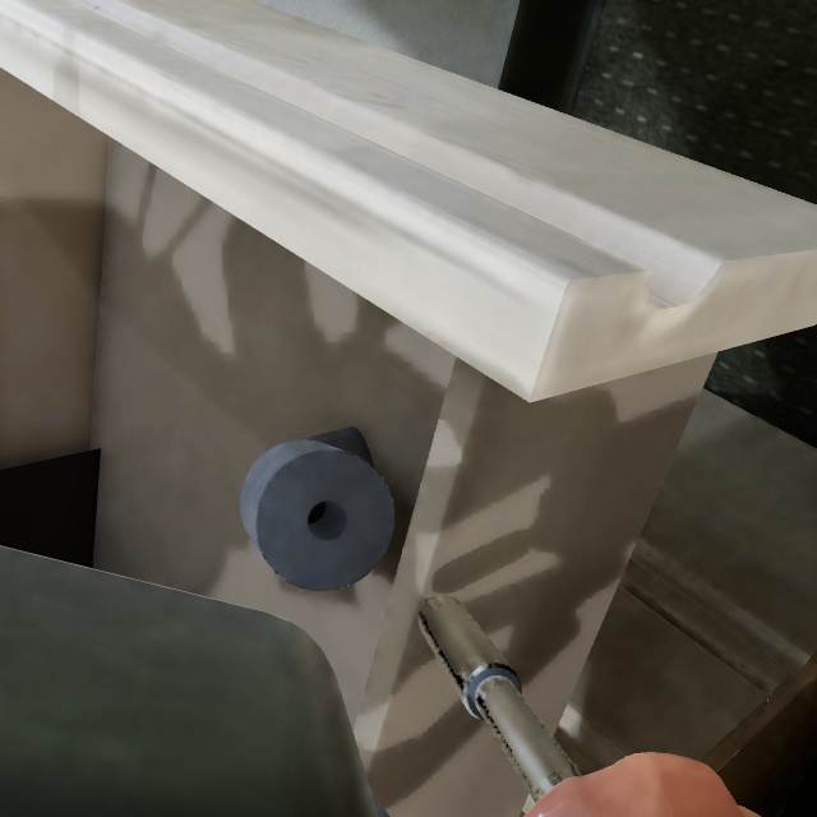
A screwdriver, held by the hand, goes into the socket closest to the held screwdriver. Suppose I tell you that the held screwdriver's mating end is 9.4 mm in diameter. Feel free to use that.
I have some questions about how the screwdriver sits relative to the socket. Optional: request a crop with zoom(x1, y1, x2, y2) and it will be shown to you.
zoom(250, 490, 540, 780)
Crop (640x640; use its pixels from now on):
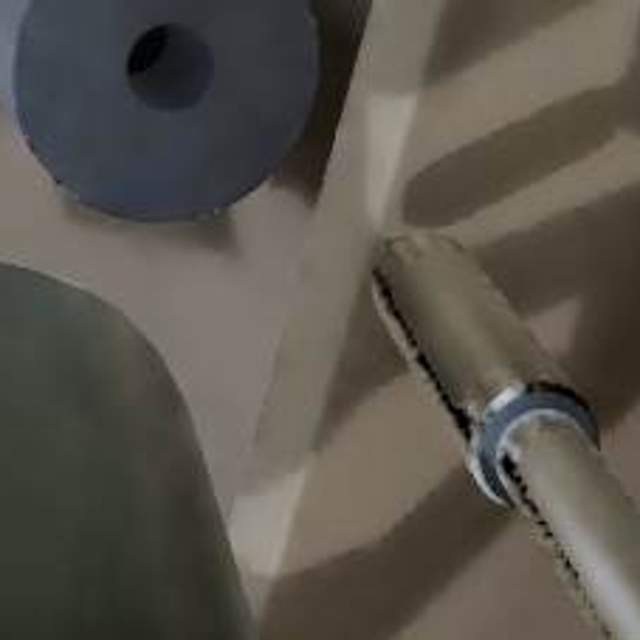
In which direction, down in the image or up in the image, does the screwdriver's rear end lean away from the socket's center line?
down
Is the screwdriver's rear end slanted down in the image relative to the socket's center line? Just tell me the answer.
yes
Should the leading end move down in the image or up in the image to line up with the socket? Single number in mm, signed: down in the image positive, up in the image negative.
0
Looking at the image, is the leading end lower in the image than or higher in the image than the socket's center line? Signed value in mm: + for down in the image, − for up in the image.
0
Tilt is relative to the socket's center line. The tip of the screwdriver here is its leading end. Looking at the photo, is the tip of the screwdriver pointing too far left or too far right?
It's pointing too far right.
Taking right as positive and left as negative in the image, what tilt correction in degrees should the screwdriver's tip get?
-6°
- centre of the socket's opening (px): [170, 67]
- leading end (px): [395, 241]
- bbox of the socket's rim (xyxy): [126, 23, 213, 111]
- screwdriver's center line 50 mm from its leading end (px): [554, 474]
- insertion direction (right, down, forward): [-0.30, -0.04, 0.95]
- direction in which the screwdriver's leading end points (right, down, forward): [-0.19, -0.10, 0.98]
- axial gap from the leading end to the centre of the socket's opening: 100 mm
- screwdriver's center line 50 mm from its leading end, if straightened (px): [632, 424]
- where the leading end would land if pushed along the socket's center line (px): [168, 66]
